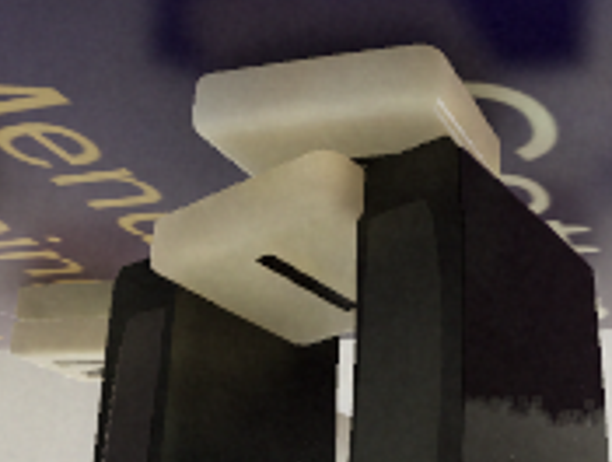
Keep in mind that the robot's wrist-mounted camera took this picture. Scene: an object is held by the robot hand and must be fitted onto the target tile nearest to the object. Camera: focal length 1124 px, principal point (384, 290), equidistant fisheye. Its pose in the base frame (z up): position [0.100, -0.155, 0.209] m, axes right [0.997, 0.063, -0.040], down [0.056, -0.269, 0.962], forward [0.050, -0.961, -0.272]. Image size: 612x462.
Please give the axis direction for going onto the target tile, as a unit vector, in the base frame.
[0.00, 0.00, -1.00]

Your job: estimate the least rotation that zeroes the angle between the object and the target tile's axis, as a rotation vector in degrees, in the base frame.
[11, 0, 0]

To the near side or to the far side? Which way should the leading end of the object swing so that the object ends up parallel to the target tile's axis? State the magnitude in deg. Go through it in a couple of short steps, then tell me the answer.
If it were straight, the object would be seen about 72° from end-on
It's seen about 61° from end-on
Its rear end leans 72 - 61 = 11° to the near side, so its leading end points to the far side
Answer: Near side, 11 degrees

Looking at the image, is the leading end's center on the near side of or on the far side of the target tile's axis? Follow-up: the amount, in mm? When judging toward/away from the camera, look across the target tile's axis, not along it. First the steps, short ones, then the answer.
Leading end at (313, 235), target tile at (352, 163)
Gap along the axis ≈ 4.0 mm
Pushed straight on, it lands at (316, 189)
Its miss has a component of 27.7 px to the far side
Scale that way ≈ 4.61 px/mm
Offset = 27.7 / 4.61 = 6.0 mm
Answer: Far side, 6.0 mm

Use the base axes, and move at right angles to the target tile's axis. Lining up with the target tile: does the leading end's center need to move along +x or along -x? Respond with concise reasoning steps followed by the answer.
Move right ≈ 2.7 mm, along [1.00, 0.00, 0.00]
Move to the far side ≈ -6.0 mm, along [0.00, -1.00, 0.00]
x: 2.7 × 1.0 + -6.0 × 0.0 = 2.7 mm
Answer: +x

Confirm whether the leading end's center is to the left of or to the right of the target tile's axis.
Left

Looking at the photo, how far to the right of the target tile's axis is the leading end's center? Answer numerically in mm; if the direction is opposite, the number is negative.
-2.7

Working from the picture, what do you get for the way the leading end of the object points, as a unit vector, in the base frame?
[-0.01, -0.19, -0.98]

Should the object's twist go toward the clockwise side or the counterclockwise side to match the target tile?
clockwise

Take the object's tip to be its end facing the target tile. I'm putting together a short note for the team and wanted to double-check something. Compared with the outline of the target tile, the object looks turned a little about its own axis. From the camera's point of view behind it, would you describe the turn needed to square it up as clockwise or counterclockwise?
Clockwise
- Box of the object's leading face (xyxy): [146, 141, 479, 307]
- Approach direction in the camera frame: [0.04, -0.96, 0.27]
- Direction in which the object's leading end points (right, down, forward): [0.02, -0.89, 0.45]
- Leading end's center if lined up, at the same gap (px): (350, 212)
